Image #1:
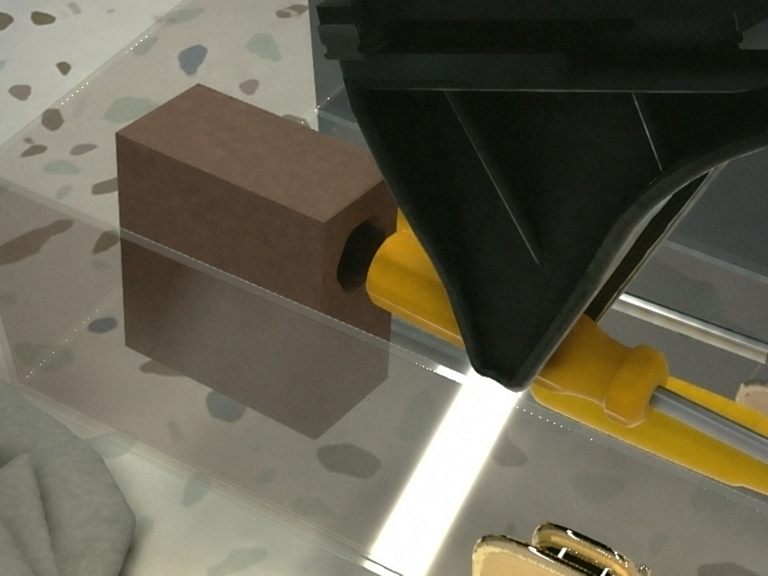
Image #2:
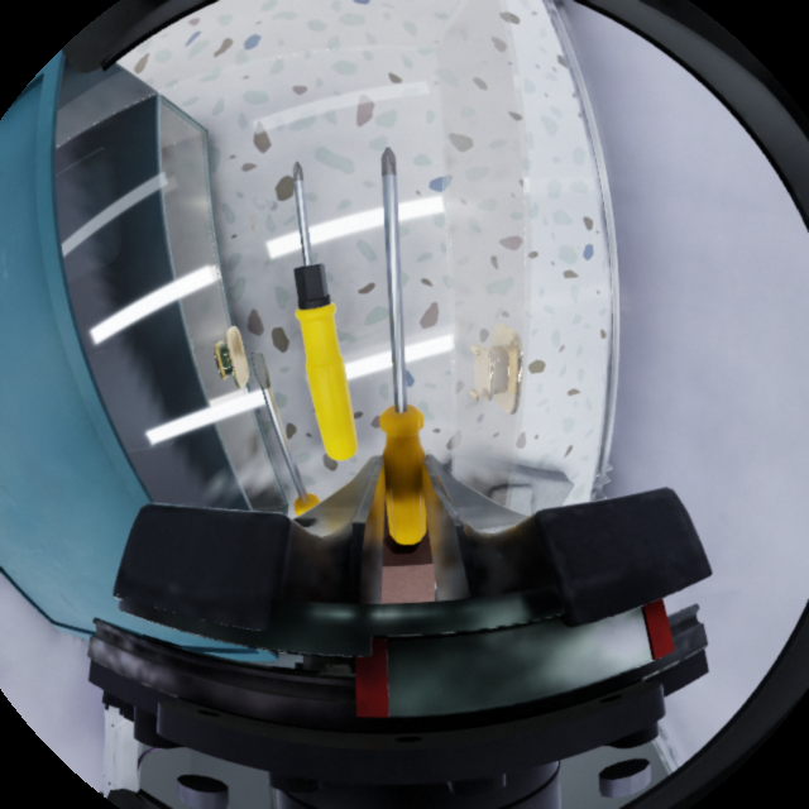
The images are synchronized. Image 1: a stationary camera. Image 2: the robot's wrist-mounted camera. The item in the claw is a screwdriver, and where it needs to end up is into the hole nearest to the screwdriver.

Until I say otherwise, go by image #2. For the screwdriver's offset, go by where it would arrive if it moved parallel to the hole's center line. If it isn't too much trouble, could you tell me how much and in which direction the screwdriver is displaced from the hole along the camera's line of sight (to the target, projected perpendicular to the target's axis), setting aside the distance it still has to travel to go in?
2.5 mm toward the camera
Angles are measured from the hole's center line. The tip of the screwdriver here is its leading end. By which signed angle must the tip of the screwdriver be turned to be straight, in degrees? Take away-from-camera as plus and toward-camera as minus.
+3°
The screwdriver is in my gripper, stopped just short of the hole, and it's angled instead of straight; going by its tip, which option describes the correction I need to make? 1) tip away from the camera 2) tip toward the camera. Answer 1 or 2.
1
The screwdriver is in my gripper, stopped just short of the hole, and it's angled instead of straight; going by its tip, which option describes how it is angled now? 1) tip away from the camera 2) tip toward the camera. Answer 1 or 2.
2
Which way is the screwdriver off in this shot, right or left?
It's off to the right.
